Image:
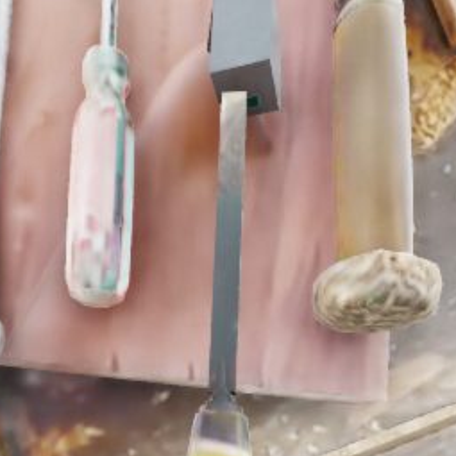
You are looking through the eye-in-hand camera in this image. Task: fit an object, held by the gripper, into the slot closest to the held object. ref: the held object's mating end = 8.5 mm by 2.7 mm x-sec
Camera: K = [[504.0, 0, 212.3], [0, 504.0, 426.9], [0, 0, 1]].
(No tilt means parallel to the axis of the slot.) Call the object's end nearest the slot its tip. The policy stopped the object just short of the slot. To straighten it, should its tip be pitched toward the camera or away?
Its tip should be pitched away from the camera.

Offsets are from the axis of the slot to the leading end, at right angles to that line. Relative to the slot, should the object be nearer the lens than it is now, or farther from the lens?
Farther

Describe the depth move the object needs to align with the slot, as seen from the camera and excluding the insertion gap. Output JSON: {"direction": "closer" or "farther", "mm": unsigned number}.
{"direction": "farther", "mm": 7.9}

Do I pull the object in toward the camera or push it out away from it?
Push it out away from the camera, 7.9 mm.

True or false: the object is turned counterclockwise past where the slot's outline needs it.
False

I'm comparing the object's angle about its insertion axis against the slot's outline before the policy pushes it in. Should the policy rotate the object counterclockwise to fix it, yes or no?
Yes.

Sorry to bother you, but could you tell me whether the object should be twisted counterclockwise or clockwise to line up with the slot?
Counterclockwise

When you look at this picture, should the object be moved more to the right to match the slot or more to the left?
right

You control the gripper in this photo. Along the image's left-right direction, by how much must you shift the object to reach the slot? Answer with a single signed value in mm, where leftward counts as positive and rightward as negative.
-3.9 mm

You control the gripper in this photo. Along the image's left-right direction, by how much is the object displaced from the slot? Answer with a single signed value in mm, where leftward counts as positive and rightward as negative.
+3.9 mm
